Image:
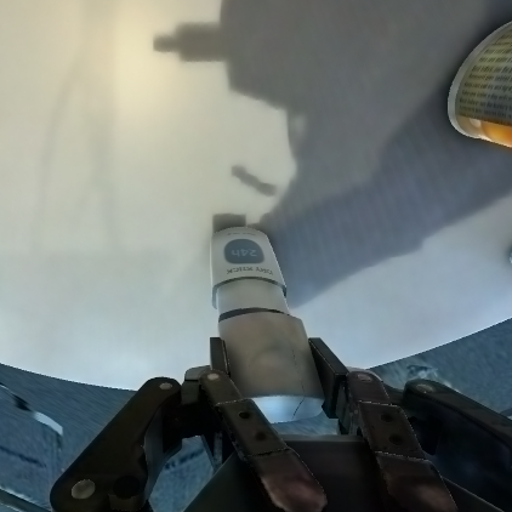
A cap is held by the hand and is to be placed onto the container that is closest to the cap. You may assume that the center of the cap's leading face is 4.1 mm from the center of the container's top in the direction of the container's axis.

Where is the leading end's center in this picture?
(258, 330)
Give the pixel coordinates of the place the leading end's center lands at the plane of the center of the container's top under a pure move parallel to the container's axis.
(257, 325)
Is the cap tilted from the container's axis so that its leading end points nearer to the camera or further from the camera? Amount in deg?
11° nearer
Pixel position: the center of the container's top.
(254, 325)
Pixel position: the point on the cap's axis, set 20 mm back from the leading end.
(264, 361)
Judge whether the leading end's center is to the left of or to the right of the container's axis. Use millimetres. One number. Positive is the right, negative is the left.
+1.8
